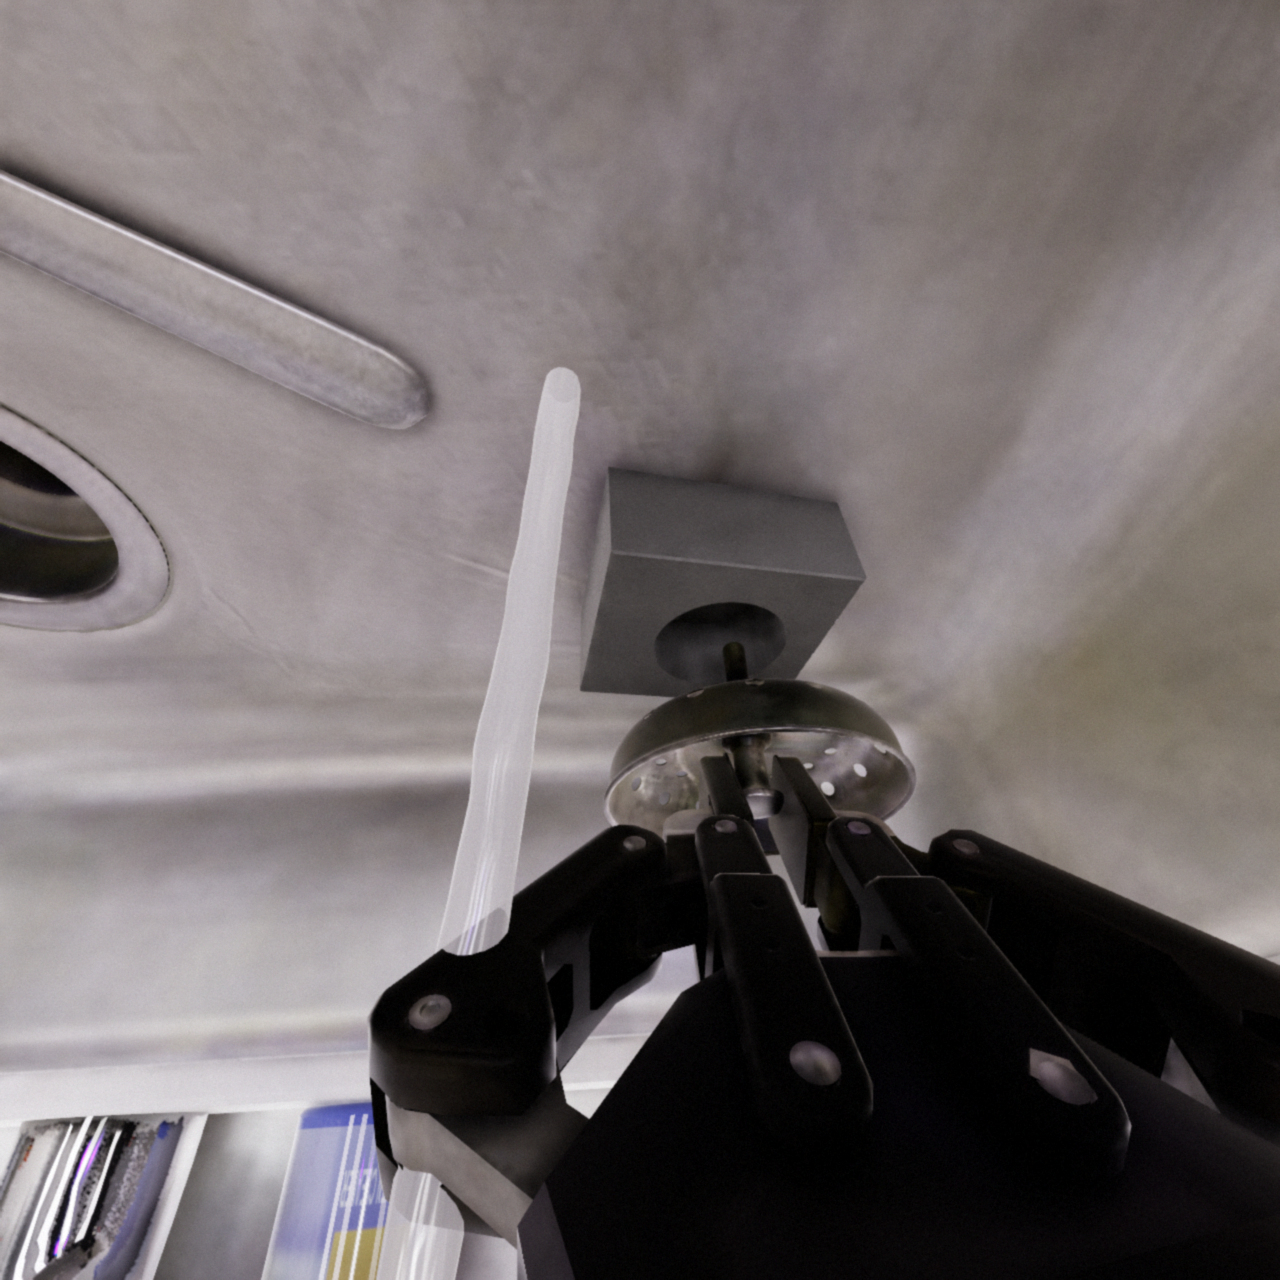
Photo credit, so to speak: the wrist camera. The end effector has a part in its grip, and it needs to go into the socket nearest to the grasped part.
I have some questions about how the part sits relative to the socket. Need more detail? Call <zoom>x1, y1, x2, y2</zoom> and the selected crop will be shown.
<zoom>540, 450, 900, 810</zoom>
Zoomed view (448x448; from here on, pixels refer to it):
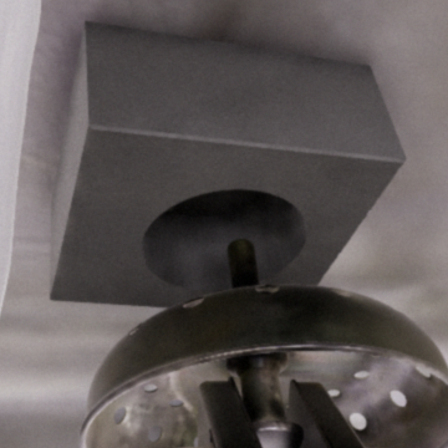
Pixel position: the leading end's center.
(239, 244)
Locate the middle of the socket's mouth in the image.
(223, 244)
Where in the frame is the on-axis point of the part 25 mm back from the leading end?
(252, 331)
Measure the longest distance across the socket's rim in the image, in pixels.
167
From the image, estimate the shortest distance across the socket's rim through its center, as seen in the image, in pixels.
98
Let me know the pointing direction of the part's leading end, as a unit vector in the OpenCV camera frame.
[-0.02, -0.78, 0.62]
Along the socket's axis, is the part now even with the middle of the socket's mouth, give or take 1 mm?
Yes
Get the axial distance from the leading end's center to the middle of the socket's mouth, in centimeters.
0.07
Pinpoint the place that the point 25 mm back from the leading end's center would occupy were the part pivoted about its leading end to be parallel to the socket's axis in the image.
(256, 331)
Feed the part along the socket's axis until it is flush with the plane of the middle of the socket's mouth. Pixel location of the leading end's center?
(239, 242)
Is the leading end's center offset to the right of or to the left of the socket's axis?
Right
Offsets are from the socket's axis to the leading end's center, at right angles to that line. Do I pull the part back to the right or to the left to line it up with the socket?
left
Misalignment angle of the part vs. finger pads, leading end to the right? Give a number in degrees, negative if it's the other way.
-2
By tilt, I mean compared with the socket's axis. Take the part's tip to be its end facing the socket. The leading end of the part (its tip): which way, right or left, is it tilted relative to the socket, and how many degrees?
Right, 2°
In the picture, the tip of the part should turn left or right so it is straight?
left
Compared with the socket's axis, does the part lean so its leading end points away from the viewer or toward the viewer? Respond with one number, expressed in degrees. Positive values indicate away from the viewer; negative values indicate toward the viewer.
1
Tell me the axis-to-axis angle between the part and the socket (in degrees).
2
